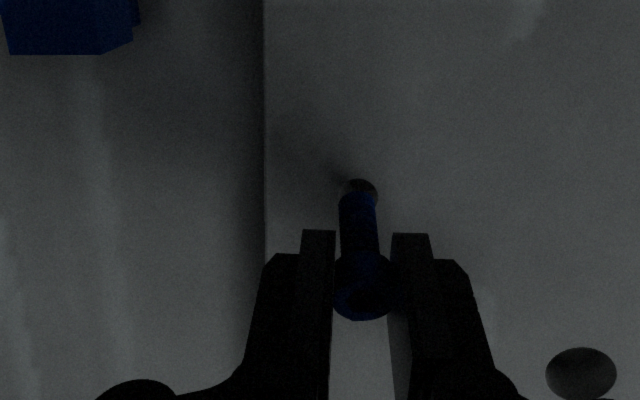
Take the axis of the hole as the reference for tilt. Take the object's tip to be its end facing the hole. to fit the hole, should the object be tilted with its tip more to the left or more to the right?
right
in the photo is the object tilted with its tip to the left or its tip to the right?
left
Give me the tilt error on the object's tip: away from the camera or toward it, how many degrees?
Toward the camera, 16°
